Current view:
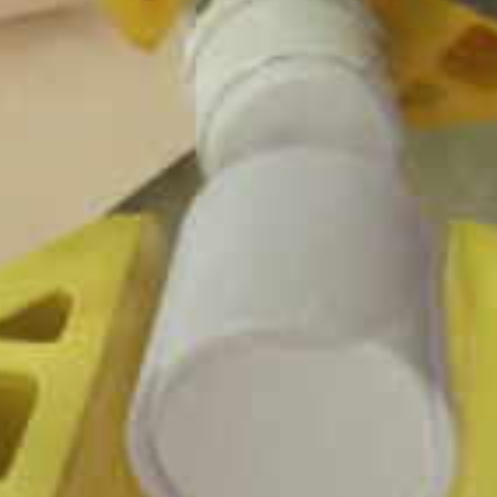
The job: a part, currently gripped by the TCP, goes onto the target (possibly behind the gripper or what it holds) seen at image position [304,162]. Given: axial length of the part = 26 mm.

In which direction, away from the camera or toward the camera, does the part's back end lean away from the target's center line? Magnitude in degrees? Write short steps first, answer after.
Leading end at (306,256)
20 mm back along its center line: (295,398)
If it were straight, that would be at (327,400)
The difference has a component of 4.5 px toward the camera
At about 9.28 px/mm, that's 4.5 / 9.28 = 0.5 mm
Its back end leans asin(0.5 / 20) = 1° that way, so its leading end points away from the camera
Answer: toward, 1°
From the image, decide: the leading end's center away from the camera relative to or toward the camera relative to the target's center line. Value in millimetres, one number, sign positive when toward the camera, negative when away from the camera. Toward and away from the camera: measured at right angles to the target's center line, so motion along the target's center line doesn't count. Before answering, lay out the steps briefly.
Leading end at (306,256), target at (304,162)
Gap along the axis ≈ 8.3 mm
Pushed straight on, it lands at (299,209)
Its miss has a component of 46.2 px away from the camera
Scale that way ≈ 8.09 px/mm
Offset = 46.2 / 8.09 = 5.7 mm
Answer: -5.7
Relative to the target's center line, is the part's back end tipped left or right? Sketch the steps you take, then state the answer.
Leading end at (306,256)
20 mm back along its center line: (295,398)
If it were straight, that would be at (327,400)
The difference has a component of 31.8 px left
At about 12.12 px/mm, that's 31.8 / 12.12 = 2.6 mm
Its back end leans asin(2.6 / 20) = 7° that way, so its leading end points right
Answer: left
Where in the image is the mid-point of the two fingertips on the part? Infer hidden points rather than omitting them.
(301,257)
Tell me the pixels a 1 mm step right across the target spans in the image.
9.6
